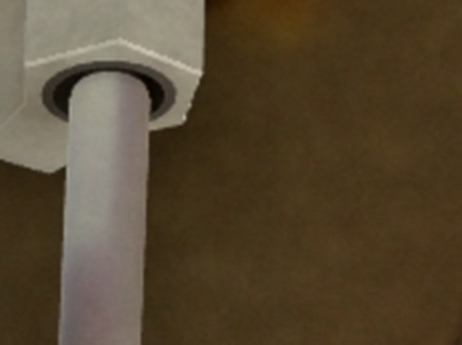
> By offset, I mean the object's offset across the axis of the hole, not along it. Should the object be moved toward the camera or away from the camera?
away from the camera

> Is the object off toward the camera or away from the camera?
toward the camera

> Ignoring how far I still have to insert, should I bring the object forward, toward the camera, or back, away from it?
I should bring it back.

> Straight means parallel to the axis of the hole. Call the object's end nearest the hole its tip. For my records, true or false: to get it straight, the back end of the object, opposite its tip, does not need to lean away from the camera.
False

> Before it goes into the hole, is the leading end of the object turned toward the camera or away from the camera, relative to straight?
away

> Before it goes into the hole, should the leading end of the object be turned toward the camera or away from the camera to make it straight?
toward
